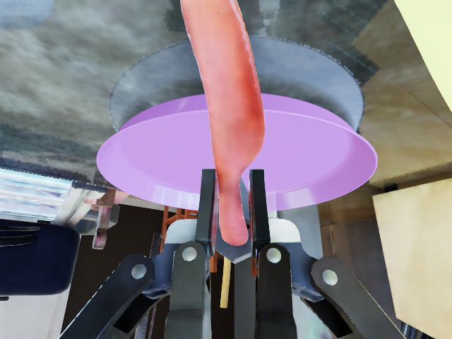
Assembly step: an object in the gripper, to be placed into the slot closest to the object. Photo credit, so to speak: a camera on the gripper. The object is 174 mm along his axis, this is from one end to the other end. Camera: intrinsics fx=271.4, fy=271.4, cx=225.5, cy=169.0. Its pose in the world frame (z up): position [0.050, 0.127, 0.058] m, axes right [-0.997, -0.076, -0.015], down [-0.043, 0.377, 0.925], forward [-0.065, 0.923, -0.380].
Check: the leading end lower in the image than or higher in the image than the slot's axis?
lower
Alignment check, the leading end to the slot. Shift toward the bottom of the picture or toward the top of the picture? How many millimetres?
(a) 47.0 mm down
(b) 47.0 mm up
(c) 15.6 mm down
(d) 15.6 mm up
d
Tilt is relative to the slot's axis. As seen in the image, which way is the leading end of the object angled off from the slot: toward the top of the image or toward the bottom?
bottom
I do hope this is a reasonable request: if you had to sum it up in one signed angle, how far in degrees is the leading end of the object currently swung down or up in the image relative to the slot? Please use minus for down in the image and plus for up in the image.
-15°
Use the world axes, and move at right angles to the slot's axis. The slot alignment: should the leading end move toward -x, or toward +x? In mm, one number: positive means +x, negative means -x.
0.6
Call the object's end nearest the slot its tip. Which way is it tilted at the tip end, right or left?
left
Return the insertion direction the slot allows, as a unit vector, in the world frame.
[-0.19, 0.98, 0.00]
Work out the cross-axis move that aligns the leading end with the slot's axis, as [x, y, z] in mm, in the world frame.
[0.6, 0.1, -15.6]
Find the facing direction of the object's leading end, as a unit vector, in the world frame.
[-0.12, 0.96, 0.25]
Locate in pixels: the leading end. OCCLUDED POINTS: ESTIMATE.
(235, 244)
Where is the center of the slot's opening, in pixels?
(234, 223)
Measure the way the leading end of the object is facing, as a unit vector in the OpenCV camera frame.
[0.04, 0.60, 0.80]
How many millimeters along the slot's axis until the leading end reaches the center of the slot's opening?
Hard to tell when looking along the axis: roughly 0 to 20 mm. A side view would settle it.
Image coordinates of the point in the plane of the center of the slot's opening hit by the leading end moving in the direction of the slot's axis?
(235, 244)
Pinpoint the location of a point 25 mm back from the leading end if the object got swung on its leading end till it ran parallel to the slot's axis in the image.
(232, 239)
